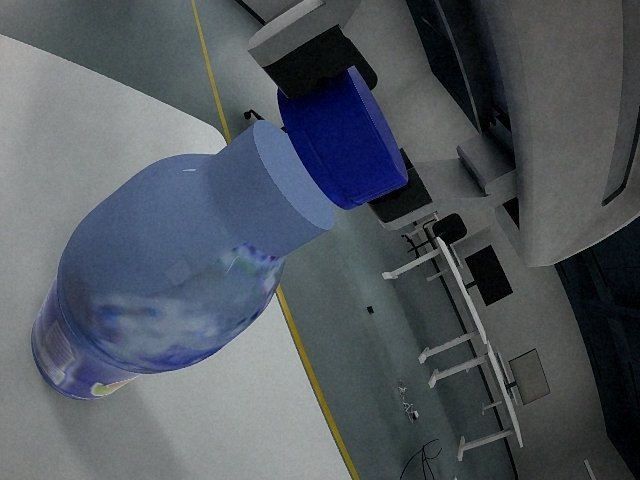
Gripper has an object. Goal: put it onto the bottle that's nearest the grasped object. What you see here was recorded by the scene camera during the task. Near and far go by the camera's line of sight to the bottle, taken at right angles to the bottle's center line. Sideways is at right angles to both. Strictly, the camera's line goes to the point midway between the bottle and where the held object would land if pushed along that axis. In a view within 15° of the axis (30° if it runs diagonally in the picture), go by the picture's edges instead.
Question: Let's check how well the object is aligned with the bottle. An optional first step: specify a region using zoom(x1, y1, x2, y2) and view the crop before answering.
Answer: zoom(150, 10, 420, 280)
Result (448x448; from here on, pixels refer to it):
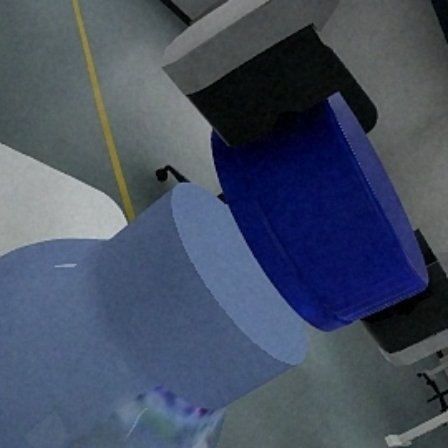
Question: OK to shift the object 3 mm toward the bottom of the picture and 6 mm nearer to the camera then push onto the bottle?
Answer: Not yet. Swing the object's tail end 7° toward the top of the picture and 4° further from the camera, pivoting on its leading end. Then make that move, and guide it straight on.
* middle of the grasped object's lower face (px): [282, 221]
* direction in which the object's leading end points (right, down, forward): [-0.85, 0.34, 0.41]
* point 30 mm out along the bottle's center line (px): [404, 165]
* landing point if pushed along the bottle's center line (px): [244, 247]
